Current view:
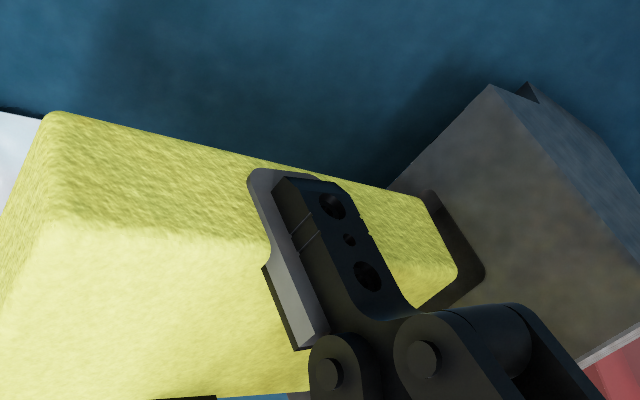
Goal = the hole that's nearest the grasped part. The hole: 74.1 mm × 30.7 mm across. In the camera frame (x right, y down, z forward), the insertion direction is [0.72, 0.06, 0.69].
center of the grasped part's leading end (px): (362, 301)
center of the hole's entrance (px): (373, 301)
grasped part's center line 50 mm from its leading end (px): (215, 292)
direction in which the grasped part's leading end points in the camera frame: [0.76, 0.16, 0.62]
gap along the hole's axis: 3.9 mm
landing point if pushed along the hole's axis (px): (371, 300)

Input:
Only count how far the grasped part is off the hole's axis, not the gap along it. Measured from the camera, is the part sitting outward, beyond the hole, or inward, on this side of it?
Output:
Outward

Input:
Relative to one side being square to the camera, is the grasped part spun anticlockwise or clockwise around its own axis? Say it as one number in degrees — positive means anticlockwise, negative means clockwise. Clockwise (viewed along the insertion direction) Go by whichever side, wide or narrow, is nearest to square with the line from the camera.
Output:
+33

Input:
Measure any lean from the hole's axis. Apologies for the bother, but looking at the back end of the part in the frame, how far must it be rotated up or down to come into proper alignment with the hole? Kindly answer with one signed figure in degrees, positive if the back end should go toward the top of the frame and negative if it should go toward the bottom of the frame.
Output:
-6°

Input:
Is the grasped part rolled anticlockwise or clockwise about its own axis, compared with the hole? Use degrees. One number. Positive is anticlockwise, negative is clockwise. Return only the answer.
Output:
-1

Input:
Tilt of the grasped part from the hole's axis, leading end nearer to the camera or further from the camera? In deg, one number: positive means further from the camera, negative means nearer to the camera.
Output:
-4

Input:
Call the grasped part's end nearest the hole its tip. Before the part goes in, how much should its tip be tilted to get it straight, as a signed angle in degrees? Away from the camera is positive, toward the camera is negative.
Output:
+4°

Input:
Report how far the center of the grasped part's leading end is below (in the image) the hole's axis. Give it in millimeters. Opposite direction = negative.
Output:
-0.3
